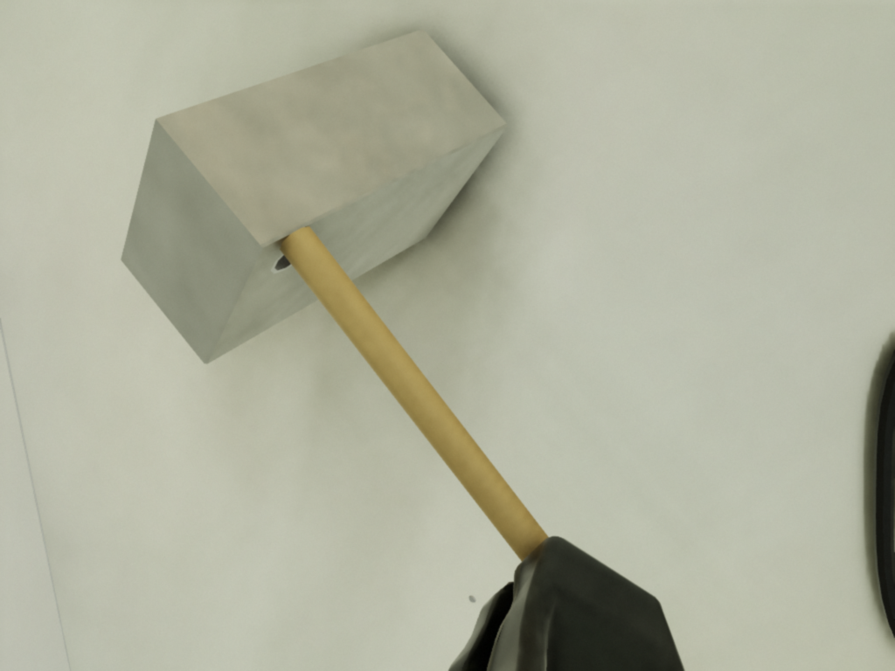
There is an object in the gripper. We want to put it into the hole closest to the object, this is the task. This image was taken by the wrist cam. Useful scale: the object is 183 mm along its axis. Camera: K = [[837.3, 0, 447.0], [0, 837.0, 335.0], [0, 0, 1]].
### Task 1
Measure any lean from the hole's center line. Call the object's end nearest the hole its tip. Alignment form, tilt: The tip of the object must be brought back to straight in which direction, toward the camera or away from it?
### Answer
The tip must be brought back 5° toward the camera.

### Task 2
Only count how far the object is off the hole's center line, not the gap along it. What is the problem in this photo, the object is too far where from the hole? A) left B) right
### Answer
B

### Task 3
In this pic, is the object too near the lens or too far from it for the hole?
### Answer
Too near

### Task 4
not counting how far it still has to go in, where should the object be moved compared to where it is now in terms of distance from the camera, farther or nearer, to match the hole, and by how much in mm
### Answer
farther, 7.8 mm

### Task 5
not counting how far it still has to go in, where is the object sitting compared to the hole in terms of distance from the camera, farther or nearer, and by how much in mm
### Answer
nearer, 7.8 mm

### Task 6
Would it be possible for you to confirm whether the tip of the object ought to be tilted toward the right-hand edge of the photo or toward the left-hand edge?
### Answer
It ought to be tilted toward the left-hand edge.

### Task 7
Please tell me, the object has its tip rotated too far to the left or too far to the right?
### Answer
Too far to the right.

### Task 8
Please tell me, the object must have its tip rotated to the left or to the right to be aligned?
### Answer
To the left.
